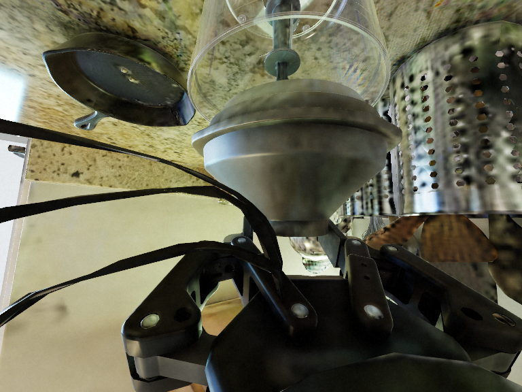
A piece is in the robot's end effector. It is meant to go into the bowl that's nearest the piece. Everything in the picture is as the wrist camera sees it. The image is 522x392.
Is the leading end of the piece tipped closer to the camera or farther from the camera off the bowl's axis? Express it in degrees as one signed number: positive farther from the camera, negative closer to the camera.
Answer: -5
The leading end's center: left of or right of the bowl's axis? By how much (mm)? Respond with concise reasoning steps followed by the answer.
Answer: Leading end at (290, 119), bowl at (283, 104)
Gap along the axis ≈ 8.9 mm
Pushed straight in, it lands at (290, 108)
Its miss has a component of 7.1 px right
Scale that way ≈ 1.32 px/mm
Offset = 7.1 / 1.32 = 5.4 mm
Answer: Right, 5.4 mm
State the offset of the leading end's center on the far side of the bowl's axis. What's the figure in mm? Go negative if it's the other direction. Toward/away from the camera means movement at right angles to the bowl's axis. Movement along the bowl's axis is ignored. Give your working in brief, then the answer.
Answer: Leading end at (290, 119), bowl at (283, 104)
Gap along the axis ≈ 8.9 mm
Pushed straight in, it lands at (290, 108)
Its miss has a component of 4.3 px farther from the camera
Scale that way ≈ 0.74 px/mm
Offset = 4.3 / 0.74 = 5.8 mm
Answer: 5.8
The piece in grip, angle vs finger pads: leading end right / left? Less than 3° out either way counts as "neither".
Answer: neither
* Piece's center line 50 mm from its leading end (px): (290, 184)
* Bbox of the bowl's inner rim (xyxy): [192, 18, 384, 139]
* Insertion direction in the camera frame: [0.01, -0.99, 0.13]
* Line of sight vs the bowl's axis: 58°
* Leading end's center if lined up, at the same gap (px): (283, 115)
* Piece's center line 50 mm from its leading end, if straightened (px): (290, 183)
